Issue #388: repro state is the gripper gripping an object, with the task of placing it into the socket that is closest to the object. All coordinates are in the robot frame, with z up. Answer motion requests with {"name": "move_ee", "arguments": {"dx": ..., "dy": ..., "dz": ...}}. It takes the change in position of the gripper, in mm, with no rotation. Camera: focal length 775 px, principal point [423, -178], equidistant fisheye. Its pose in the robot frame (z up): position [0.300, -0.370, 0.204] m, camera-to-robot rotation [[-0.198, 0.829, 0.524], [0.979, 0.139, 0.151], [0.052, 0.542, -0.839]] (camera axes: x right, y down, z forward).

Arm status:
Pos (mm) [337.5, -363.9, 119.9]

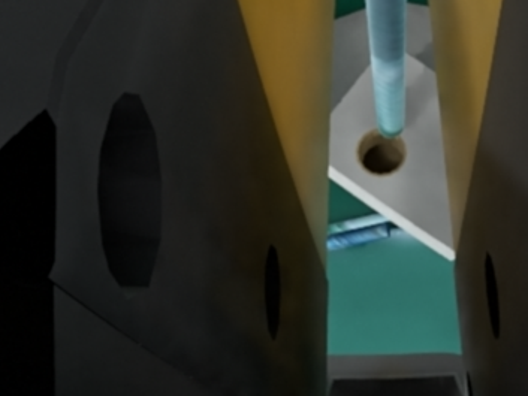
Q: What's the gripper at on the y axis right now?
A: -363.9

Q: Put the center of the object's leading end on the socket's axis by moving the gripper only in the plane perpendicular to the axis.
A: {"name": "move_ee", "arguments": {"dx": 3.3, "dy": -2.4, "dz": 6.6}}
